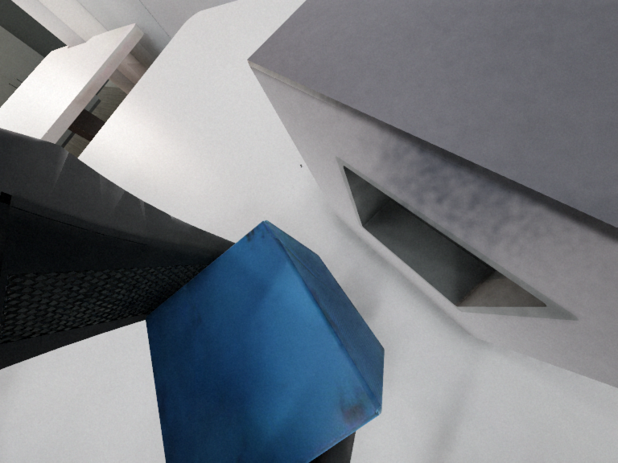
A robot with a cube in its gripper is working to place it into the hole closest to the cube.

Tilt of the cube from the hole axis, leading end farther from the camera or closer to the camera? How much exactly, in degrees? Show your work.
Leading end at x=334, y=294
30 mm back along its center line: x=268, y=343
If it were straight, that would be at x=272, y=353
The difference has a component of 1.3 px farther from the camera
At about 1.57 px/mm, that's 1.3 / 1.57 = 0.8 mm
Its rear end leans asin(0.8 / 30) = 2° that way, so its leading end points closer to the camera
Answer: 2° closer
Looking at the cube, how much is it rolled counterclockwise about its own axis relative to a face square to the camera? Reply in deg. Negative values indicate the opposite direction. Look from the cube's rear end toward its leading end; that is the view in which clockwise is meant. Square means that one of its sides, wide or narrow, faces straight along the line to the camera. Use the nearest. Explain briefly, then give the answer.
Across its leading end, its midline runs from x=299, y=240 to x=385, y=369
Square to the camera, that would run from x=295, y=238 to x=384, y=364
So it's rolled about 9° counterclockwise
Answer: 9
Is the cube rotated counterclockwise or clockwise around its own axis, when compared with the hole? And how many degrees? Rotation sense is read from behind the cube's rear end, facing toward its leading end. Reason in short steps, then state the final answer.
Across its leading end, its midline runs from x=299, y=240 to x=385, y=369
Matched to the hole, that would run from x=299, y=241 to x=385, y=370
So it's rolled about 1° clockwise
Answer: 1° clockwise
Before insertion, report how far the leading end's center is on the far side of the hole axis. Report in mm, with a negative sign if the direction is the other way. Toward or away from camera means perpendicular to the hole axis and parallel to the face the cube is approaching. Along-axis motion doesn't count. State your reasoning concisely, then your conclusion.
Leading end at x=334, y=294, hole at x=407, y=246
Gap along the axis ≈ 29.7 mm
Pushed straight in, it lands at x=397, y=234
Its miss has a component of 2.3 px closer to the camera
Scale that way ≈ 0.8 px/mm
Offset = 2.3 / 0.8 = 2.9 mm
Answer: -2.9
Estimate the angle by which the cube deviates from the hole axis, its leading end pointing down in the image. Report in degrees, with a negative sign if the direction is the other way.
6
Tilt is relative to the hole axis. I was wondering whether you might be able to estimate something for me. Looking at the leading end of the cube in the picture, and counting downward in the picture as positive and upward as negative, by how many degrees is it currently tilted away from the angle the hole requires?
+6°
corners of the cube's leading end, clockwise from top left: x=264, y=217, x=318, y=254, x=385, y=350, x=384, y=415
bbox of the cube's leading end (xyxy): [264, 217, 385, 415]
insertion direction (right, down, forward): [0.72, -0.70, -0.02]
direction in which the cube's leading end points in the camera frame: [0.78, -0.62, -0.09]
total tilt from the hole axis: 7°
